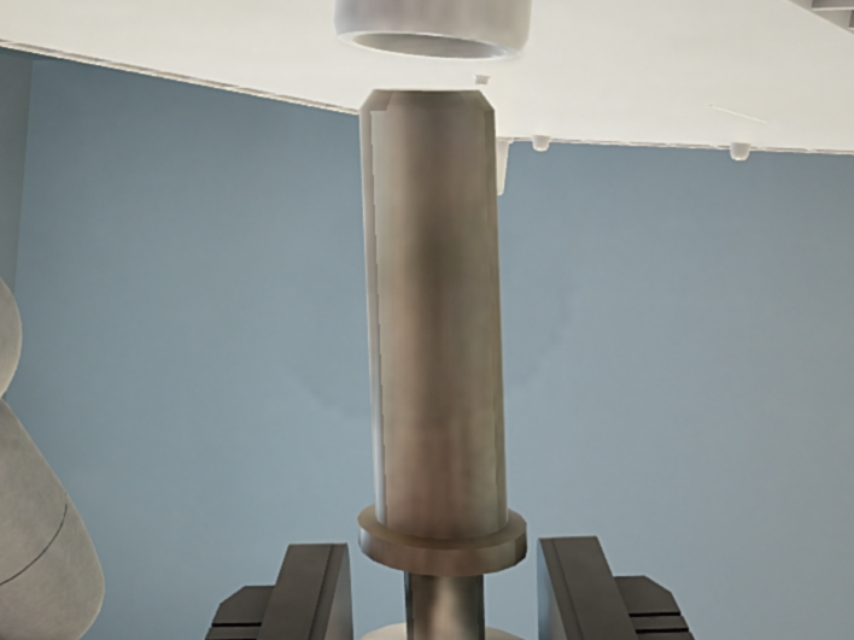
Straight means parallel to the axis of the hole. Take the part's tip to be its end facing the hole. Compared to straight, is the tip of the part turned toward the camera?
Yes
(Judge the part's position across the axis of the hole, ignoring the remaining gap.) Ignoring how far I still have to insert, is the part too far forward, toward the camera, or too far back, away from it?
It's too far forward.
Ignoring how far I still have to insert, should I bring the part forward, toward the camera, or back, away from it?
I should bring it back.
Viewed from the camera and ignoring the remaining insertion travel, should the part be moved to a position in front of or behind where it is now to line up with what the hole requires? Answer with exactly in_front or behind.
behind
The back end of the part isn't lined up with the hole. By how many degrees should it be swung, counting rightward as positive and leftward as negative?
-6°
